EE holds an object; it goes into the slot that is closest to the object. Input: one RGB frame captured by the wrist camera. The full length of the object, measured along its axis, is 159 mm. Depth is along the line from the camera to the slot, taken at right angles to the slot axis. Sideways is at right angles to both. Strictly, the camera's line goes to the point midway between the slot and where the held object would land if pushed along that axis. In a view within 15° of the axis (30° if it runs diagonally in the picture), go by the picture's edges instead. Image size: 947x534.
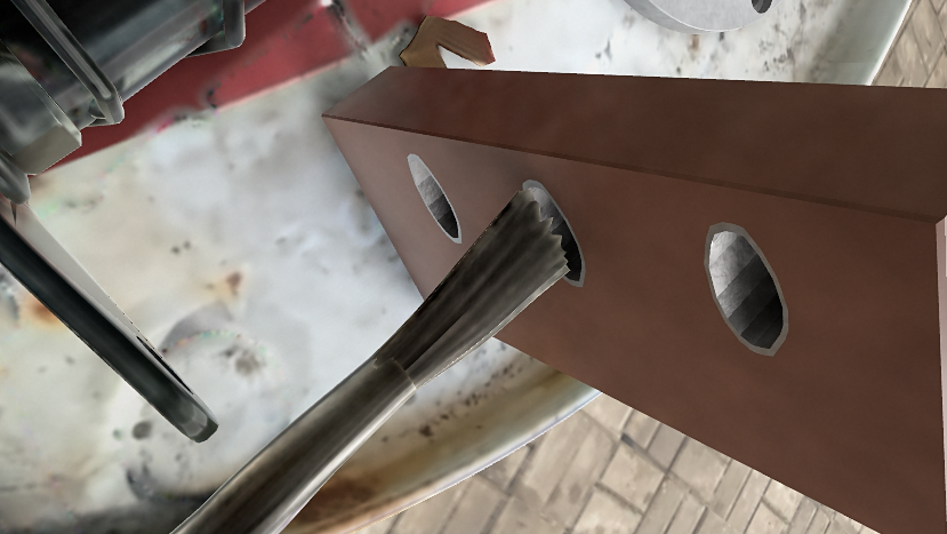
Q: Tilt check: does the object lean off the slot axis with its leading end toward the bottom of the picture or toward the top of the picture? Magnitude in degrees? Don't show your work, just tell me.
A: 1° down
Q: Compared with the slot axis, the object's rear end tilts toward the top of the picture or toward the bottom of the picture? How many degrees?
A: 1° up
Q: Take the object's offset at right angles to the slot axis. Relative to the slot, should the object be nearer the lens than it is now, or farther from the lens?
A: Farther
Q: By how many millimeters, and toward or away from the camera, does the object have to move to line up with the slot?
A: 4 mm away from the camera.
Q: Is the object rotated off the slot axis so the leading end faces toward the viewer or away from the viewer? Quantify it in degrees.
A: 0°
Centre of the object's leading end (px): (548, 228)
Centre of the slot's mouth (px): (555, 236)
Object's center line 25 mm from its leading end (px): (425, 337)
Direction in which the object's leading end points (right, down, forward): [0.72, -0.60, 0.34]
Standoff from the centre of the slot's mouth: 2 mm
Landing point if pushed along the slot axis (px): (557, 220)
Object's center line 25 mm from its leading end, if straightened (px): (426, 339)
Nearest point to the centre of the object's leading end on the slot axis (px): (546, 243)
